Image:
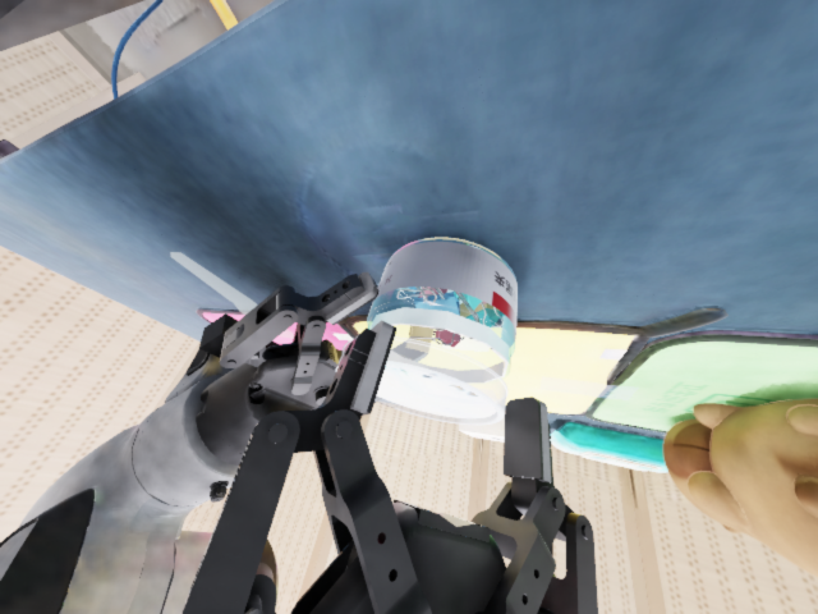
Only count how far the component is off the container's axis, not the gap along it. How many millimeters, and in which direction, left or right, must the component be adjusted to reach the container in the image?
6.0 mm, right

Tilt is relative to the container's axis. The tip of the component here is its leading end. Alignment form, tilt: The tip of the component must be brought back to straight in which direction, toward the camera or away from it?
The tip must be brought back 2° toward the camera.

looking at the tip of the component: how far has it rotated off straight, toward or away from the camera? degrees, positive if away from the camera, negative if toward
+2°

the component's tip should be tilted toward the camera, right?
yes
